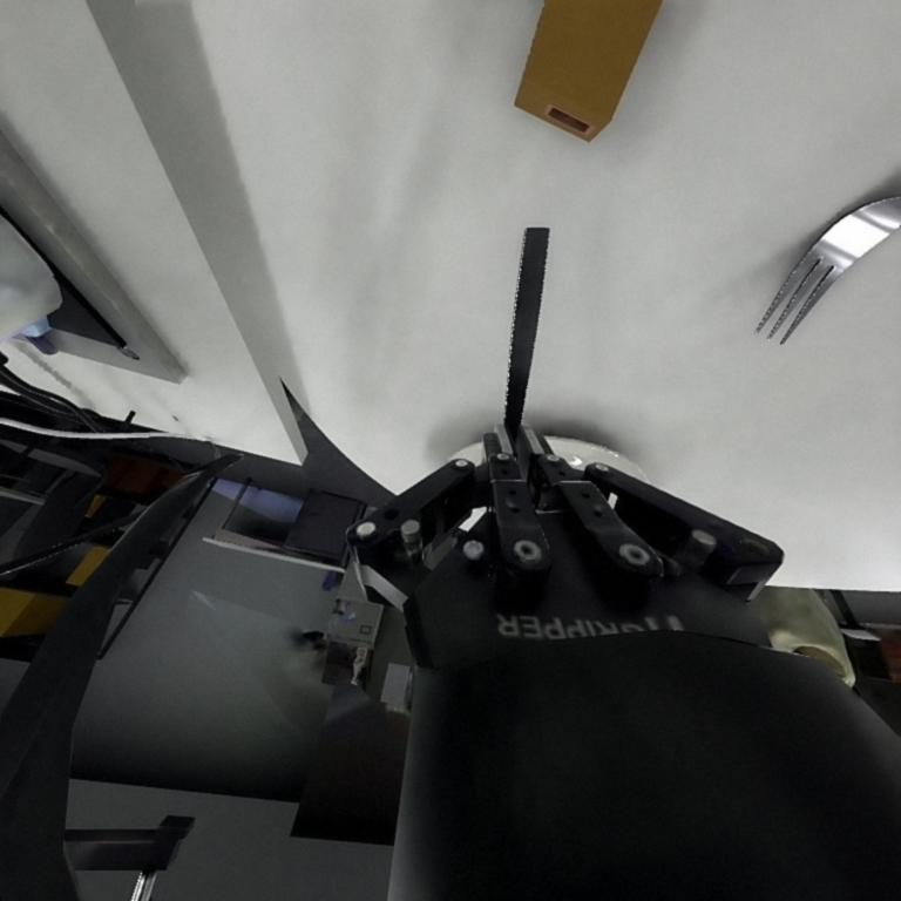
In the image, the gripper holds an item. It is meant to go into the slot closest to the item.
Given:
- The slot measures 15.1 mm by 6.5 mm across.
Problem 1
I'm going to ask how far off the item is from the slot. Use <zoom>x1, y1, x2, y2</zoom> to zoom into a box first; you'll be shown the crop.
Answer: <zoom>260, 40, 620, 400</zoom>
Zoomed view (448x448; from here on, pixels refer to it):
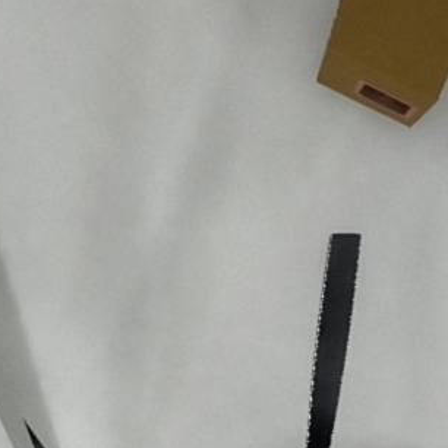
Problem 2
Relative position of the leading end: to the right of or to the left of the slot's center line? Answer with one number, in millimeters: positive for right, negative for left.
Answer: 3
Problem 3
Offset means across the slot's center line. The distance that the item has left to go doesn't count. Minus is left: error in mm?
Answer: 3 mm
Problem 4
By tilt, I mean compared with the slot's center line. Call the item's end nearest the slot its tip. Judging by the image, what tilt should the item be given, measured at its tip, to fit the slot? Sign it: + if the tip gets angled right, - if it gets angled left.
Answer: 17.7°
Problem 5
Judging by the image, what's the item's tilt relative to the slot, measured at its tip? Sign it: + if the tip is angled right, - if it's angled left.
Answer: -17.7°
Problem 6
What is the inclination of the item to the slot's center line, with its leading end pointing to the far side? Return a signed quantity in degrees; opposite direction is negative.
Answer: 1.3
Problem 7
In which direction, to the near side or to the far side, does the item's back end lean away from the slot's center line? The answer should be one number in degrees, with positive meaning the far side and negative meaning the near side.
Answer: -1.3
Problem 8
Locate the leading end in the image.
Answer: [345, 234]
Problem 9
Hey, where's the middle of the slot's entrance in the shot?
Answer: [384, 100]
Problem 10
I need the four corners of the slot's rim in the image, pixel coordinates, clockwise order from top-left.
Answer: [364, 83], [412, 107], [403, 116], [358, 93]
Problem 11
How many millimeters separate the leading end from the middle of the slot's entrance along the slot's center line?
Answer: 31 mm
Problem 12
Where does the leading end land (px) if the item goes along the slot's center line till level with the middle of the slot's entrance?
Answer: [396, 103]
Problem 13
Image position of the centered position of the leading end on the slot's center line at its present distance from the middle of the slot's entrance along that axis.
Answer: [335, 230]
